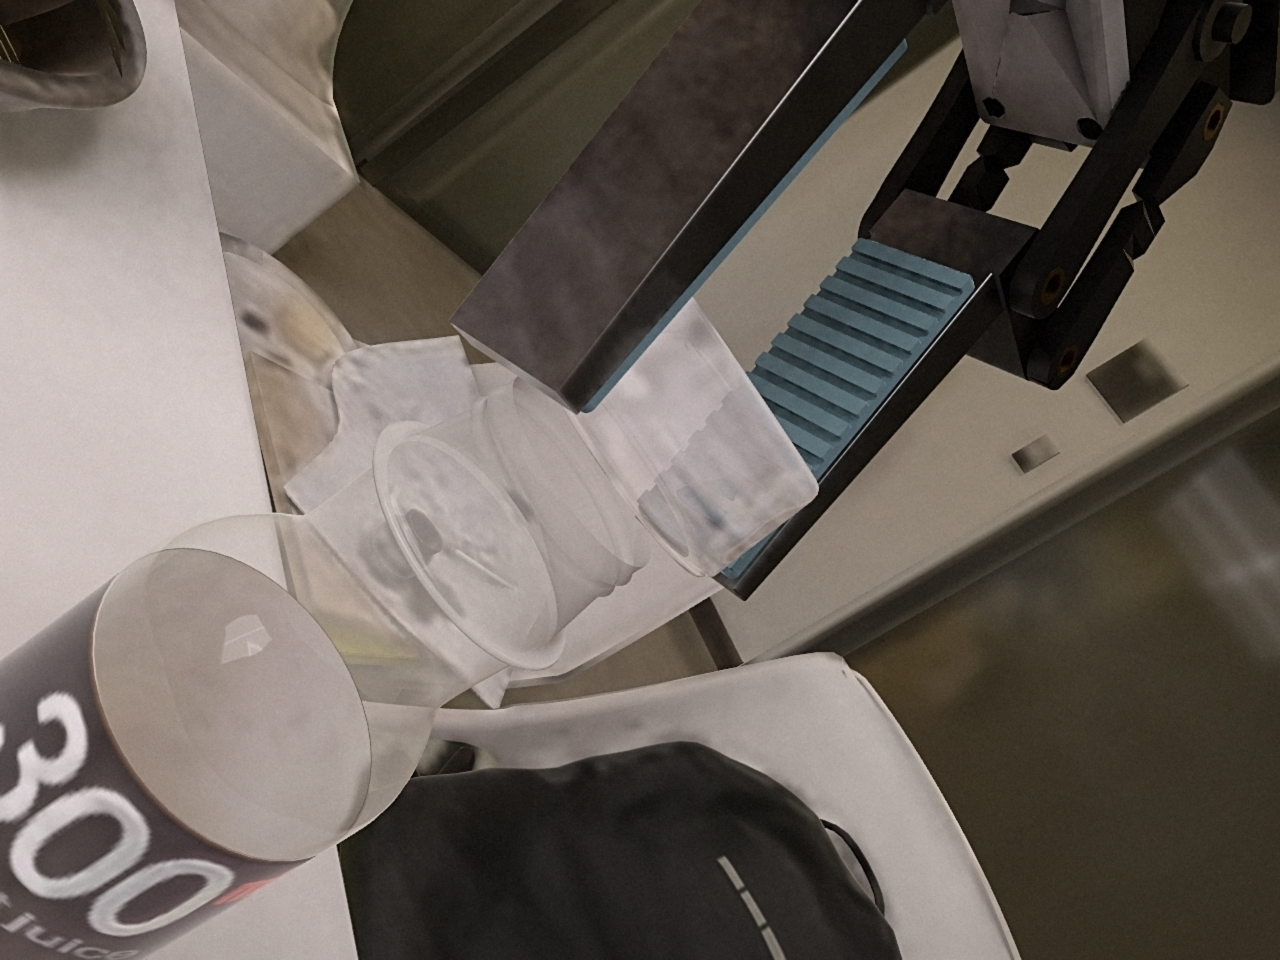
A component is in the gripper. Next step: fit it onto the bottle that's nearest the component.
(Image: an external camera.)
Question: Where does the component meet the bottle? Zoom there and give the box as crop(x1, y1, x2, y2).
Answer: crop(350, 200, 840, 690)
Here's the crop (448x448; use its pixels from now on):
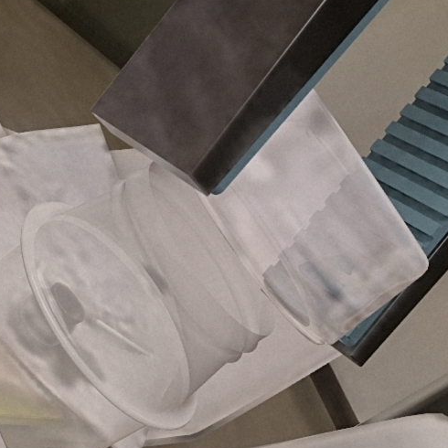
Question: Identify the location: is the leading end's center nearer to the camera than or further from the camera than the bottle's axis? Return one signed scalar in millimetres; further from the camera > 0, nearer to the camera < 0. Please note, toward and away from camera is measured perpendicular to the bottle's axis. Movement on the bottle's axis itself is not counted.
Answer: -1.5
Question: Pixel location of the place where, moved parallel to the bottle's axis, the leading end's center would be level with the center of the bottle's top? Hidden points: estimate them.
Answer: [199, 263]
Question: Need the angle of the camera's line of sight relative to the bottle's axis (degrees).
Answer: 73.0
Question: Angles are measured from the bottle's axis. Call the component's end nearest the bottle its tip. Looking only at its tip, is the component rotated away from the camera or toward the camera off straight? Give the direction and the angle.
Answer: Toward the camera, 5.8°
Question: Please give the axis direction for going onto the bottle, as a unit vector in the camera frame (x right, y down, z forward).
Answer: [-0.81, 0.53, 0.23]
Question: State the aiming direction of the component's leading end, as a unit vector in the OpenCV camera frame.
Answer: [-0.82, 0.56, 0.13]
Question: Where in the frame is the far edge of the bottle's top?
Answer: [222, 241]
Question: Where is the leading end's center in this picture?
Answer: [246, 232]
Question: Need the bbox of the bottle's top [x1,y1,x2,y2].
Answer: [128, 168, 261, 349]
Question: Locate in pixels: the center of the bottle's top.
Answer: [198, 257]
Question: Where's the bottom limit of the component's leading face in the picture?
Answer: [325, 346]
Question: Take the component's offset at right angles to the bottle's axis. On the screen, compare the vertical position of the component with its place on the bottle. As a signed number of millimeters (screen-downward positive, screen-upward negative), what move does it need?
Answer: -0.8 mm
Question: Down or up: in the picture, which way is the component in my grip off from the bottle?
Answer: down
